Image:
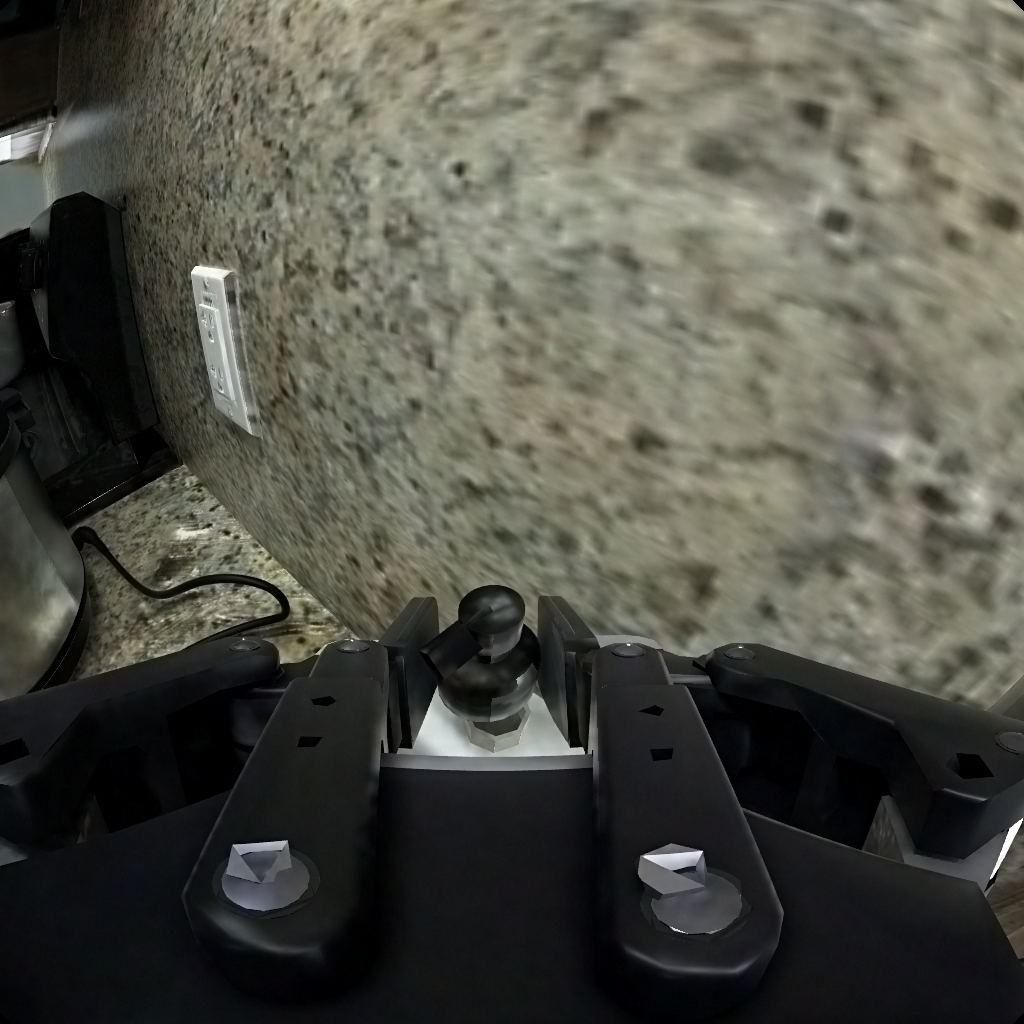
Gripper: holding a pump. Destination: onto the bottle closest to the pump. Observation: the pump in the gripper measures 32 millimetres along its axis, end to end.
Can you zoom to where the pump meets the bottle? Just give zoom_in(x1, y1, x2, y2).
zoom_in(350, 580, 580, 810)
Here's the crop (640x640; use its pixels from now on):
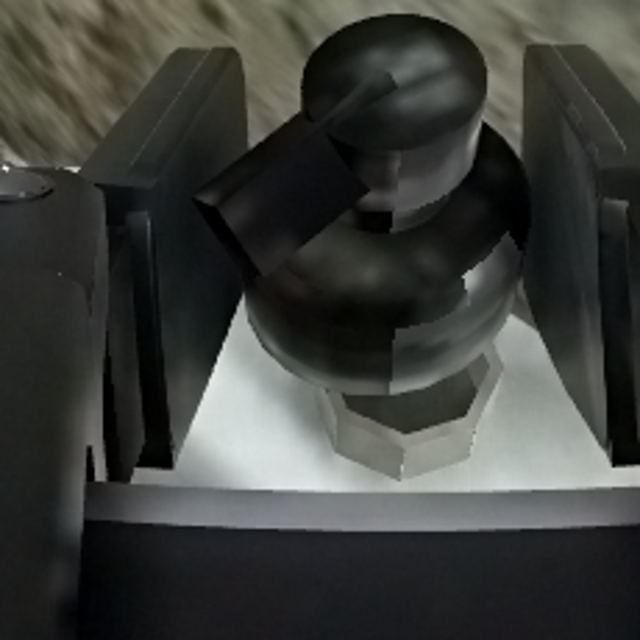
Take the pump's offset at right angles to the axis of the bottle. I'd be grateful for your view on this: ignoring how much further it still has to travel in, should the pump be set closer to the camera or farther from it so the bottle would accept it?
farther
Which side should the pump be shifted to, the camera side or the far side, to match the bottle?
The far side, 2 mm.
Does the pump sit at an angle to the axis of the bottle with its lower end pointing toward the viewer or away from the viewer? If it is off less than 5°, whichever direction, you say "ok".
ok
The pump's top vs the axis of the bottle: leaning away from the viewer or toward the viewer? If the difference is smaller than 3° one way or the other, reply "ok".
ok
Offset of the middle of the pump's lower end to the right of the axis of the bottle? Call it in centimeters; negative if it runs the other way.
-0.4
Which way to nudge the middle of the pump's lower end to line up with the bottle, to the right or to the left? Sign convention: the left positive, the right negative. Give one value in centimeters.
-0.4
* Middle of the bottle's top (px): (408, 362)
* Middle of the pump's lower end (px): (381, 282)
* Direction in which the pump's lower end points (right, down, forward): [-0.07, 0.77, 0.64]
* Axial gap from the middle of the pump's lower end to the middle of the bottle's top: 1.9 cm
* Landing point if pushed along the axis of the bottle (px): (371, 374)
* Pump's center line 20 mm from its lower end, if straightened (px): (393, 156)
